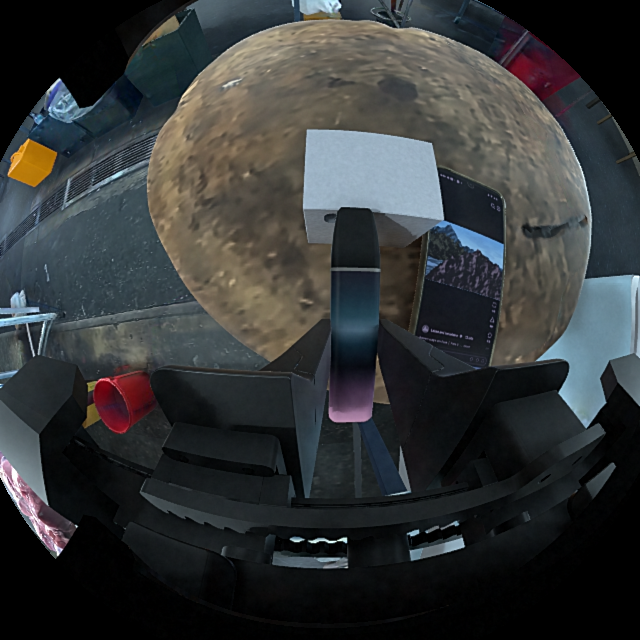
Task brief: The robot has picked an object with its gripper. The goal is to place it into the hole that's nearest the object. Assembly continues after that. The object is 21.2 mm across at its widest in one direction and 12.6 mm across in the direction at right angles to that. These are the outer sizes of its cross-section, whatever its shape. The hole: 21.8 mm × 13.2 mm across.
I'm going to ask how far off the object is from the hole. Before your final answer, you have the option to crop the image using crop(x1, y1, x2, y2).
crop(220, 180, 460, 420)
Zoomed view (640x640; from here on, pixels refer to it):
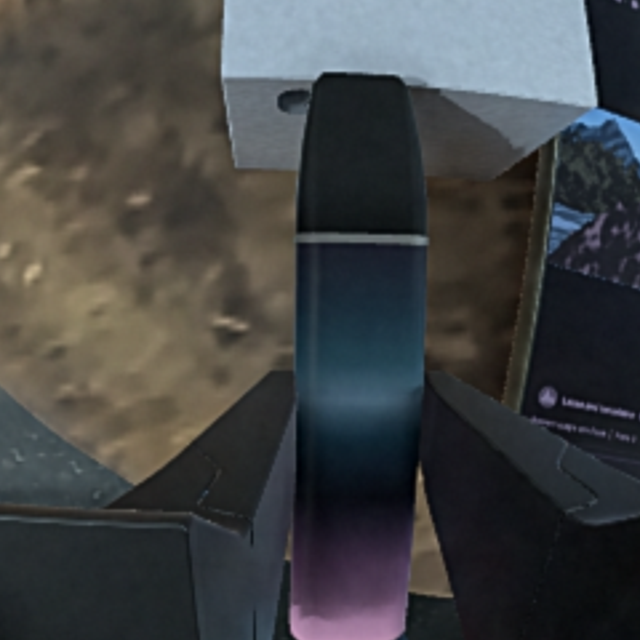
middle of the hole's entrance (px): (335, 103)
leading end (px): (359, 76)
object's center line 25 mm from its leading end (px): (360, 225)
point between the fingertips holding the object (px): (344, 400)
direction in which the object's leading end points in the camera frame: [0.00, -0.99, -0.17]
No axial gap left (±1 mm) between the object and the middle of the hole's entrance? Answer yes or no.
yes
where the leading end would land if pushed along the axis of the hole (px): (359, 72)
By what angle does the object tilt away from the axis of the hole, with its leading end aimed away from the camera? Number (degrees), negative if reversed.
-7.3
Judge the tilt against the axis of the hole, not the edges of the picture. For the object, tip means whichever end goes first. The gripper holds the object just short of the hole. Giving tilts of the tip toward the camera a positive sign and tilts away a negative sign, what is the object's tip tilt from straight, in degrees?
+7.3°
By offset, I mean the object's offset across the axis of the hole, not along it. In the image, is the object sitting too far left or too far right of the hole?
Right
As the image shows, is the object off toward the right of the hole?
Yes
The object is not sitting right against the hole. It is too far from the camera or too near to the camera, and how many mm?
Too near to the camera, by 15 mm.
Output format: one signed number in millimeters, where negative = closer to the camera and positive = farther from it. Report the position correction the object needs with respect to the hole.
15
